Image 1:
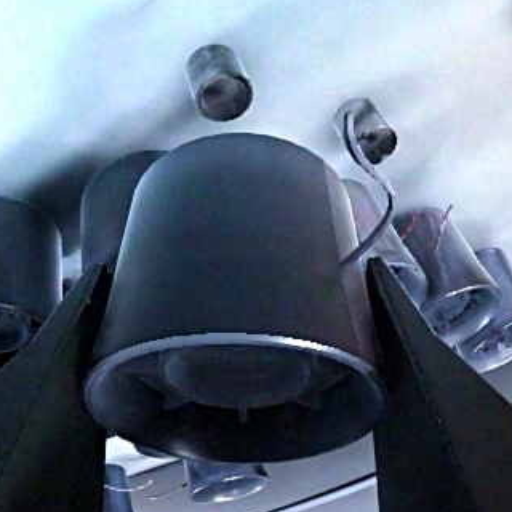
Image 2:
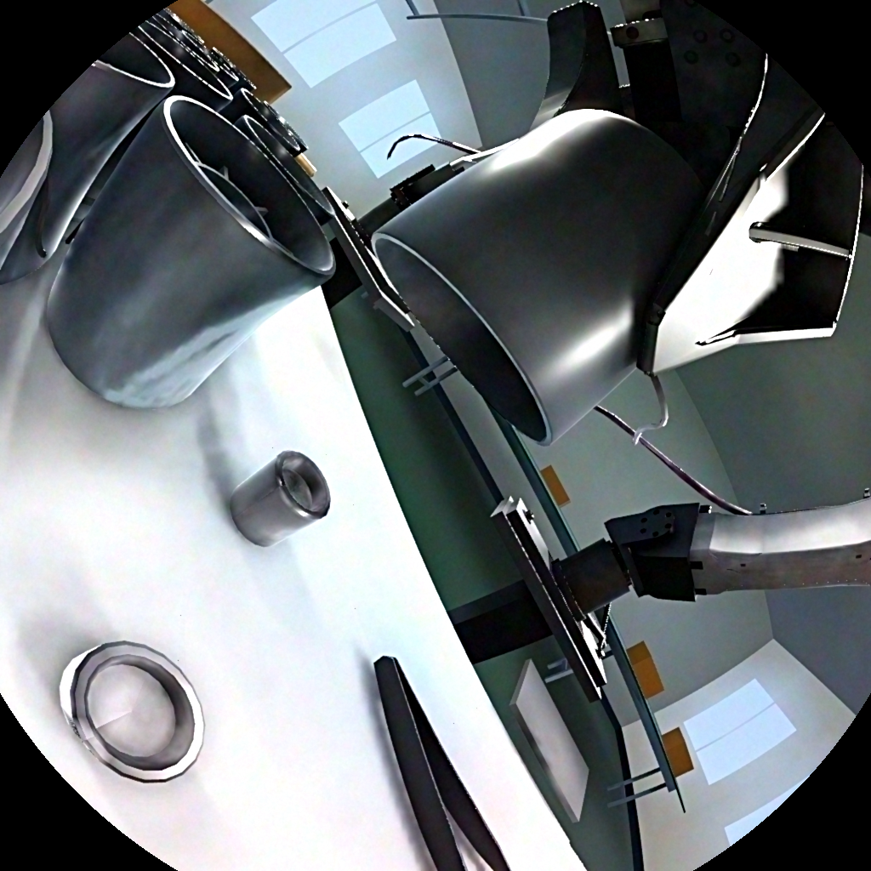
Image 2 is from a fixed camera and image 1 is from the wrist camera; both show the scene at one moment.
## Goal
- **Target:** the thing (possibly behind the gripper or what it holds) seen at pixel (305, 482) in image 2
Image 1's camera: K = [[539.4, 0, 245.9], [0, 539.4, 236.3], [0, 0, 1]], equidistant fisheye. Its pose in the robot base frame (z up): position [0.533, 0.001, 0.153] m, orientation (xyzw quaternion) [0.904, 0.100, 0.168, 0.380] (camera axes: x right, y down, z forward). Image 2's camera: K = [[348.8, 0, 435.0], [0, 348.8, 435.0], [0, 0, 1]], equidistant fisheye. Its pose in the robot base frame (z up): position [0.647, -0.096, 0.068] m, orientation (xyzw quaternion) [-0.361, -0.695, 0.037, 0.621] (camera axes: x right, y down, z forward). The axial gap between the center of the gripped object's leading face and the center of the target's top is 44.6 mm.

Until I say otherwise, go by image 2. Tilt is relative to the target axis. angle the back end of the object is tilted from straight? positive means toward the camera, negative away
-12°
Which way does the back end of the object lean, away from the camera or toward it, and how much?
Away from the camera, 12 degrees.
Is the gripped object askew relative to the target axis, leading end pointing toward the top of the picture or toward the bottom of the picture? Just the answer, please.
Down
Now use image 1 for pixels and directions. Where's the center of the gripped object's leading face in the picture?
x=241, y=220
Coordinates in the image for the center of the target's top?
x=224, y=99
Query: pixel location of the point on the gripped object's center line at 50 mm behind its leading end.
x=236, y=416
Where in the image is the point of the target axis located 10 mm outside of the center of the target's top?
x=231, y=118
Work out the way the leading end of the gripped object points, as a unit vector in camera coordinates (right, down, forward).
[0.01, -0.74, 0.67]
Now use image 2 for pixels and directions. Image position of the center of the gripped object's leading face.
x=456, y=343
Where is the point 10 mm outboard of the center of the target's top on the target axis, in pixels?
x=337, y=462
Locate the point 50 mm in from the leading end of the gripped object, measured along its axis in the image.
x=616, y=222
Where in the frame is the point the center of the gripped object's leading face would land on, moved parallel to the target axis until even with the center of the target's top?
x=291, y=455
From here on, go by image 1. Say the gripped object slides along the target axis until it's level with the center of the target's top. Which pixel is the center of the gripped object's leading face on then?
x=208, y=115
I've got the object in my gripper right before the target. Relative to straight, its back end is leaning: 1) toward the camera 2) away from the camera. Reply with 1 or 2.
1
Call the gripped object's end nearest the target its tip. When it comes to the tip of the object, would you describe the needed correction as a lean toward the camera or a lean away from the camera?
Toward
